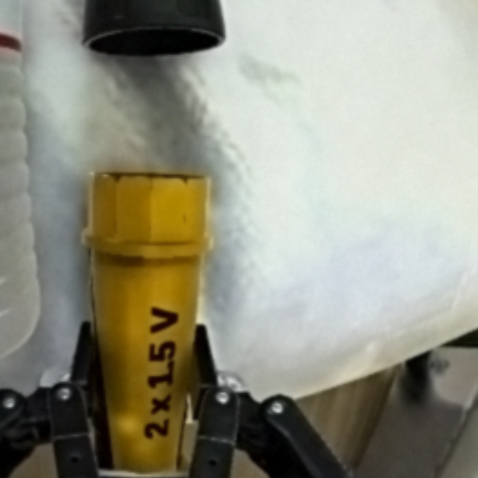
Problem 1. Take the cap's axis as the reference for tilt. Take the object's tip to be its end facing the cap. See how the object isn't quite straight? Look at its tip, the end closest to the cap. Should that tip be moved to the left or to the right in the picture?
Left
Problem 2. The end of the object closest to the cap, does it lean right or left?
It leans right.
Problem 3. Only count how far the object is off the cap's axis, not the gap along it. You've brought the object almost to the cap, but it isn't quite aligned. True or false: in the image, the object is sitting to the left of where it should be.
True
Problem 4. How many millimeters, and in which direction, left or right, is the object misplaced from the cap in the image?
3.5 mm, left
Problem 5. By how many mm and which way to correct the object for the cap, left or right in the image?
3.5 mm right
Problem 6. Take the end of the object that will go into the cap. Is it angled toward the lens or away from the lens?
Away from the lens
